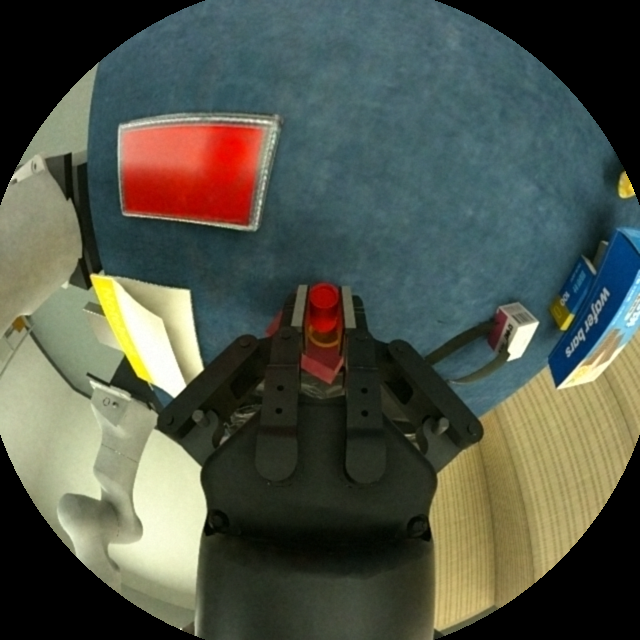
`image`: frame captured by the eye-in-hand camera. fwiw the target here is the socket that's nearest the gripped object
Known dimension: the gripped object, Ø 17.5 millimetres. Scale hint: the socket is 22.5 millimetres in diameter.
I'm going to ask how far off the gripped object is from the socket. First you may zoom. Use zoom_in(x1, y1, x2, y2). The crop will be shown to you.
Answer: zoom_in(250, 270, 350, 370)
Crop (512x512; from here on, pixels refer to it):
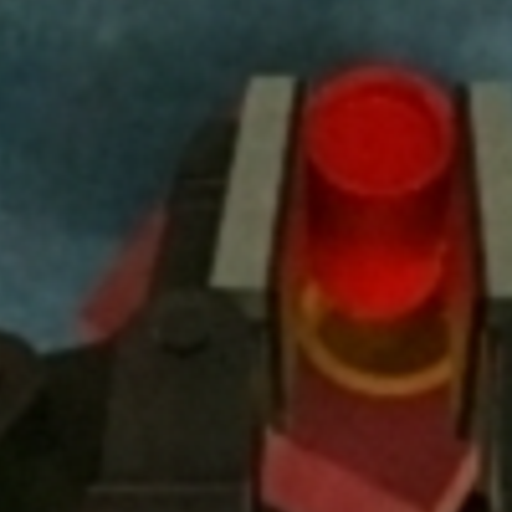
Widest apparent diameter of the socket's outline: 164 px
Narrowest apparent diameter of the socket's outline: 147 px
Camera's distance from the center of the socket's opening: 16.5 cm
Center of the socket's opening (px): (389, 302)
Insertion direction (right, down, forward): [-0.02, 0.47, 0.88]
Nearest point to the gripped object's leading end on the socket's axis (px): (391, 280)
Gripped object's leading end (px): (374, 260)
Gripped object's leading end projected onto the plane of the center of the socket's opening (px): (373, 282)

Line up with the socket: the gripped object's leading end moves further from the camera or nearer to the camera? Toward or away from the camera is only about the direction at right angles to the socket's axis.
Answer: Nearer
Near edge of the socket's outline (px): (384, 378)
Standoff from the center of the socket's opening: 7 mm
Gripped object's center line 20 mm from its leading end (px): (377, 181)
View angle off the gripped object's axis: 28 deg
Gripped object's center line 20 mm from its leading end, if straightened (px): (379, 182)
